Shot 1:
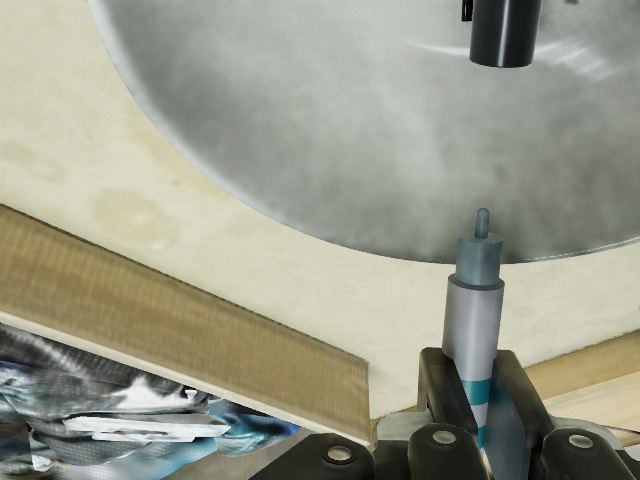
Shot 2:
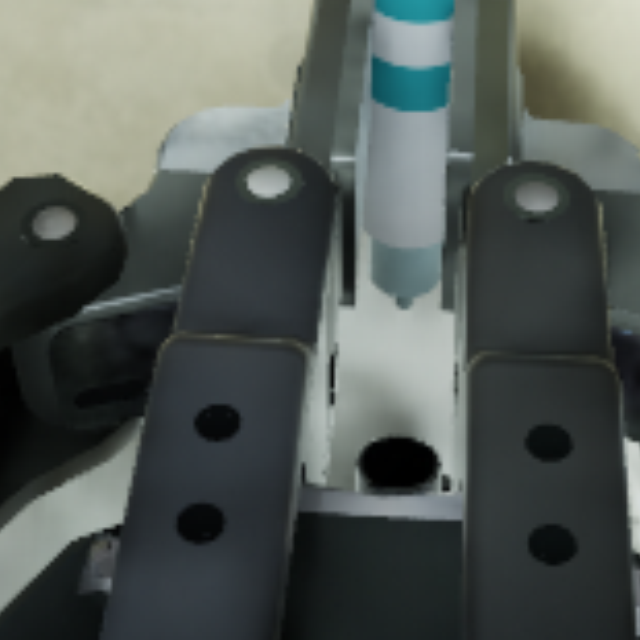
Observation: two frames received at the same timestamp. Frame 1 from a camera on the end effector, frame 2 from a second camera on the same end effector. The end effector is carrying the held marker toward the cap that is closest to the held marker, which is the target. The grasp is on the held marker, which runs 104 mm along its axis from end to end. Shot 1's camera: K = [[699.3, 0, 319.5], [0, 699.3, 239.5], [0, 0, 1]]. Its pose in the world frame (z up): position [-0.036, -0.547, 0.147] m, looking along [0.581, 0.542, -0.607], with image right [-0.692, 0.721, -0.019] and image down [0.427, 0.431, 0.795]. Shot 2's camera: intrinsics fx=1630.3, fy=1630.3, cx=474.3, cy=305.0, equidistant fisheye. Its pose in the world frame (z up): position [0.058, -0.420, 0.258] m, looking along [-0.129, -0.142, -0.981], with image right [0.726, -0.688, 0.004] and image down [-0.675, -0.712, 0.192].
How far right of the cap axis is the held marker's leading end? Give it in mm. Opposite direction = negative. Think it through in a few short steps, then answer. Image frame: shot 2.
Leading end at [404, 306], cap at [398, 462]
Gap along the axis ≈ 30.2 mm
Pushed straight in, it lands at [401, 477]
Its miss has a component of 2.9 px right
Scale that way ≈ 7.04 px/mm
Offset = 2.9 / 7.04 = 0.4 mm
Answer: 0.4
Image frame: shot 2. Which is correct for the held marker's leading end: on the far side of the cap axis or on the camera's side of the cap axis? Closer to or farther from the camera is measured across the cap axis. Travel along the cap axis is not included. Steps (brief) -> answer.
Shot 2: leading end at [404, 306], cap at [398, 462]
Shot 1: leading end at [483, 207], cap at [500, 61]
Let g be the gap along the axis, d the offset away from shot 2's camera, and s the offset to the right in shot 2
s ≈ 0.4 mm
In shot 2 it looks 20.2 mm out along the axis: 0.74 g + 0.68 d = 20.2
In shot 1 it looks 30.2 mm out along the axis: 0.98 g - 0.2 d + 0.04 s = 30.2
Solving: g = 30.2 mm, d = -3.1 mm
Answer: Camera's side
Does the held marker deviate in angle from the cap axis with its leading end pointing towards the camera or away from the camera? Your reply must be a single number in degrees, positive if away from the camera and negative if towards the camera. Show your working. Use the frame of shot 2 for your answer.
If it were straight, the held marker would be seen about 53° from end-on
It's seen about 43° from end-on
Its rear end leans 53 - 43 = 10° towards the camera, so its leading end points away from the camera
Answer: 10
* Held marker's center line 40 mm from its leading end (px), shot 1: [466, 376]
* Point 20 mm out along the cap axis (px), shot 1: [488, 157]
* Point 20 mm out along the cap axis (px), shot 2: [400, 353]
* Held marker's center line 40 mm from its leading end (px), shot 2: [413, 63]
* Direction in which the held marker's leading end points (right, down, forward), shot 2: [-0.06, 0.68, 0.73]
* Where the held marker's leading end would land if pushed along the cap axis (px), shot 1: [500, 64]
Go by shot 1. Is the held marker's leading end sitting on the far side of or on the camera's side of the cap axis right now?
Camera's side
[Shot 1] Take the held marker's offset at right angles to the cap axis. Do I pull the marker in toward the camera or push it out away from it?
Push it out away from the camera, 3.0 mm.
